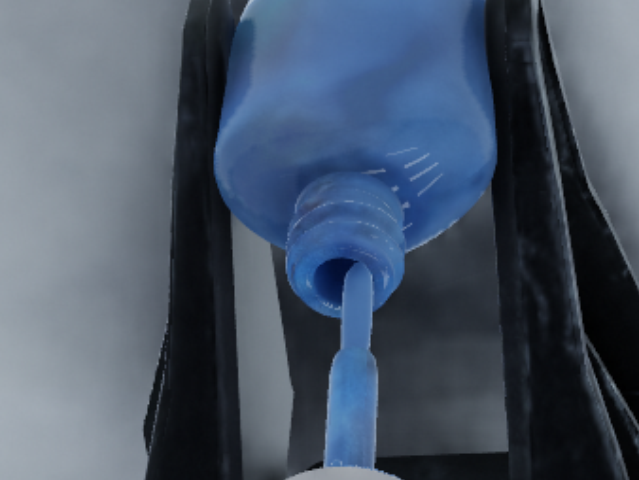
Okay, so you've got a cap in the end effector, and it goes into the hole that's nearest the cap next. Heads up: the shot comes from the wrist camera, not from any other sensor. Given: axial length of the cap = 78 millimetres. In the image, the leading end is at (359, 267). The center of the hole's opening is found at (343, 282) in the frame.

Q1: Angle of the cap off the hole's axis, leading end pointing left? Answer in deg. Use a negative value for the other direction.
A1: 1

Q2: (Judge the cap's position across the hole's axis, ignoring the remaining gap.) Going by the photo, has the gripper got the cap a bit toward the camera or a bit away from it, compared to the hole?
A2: A bit toward the camera, 2.4 mm.

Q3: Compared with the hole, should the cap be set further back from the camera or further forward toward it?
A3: Further back
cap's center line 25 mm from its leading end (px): (349, 448)

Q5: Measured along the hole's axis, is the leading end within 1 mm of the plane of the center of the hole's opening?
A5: yes
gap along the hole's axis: 0.2 mm
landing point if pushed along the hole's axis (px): (359, 265)
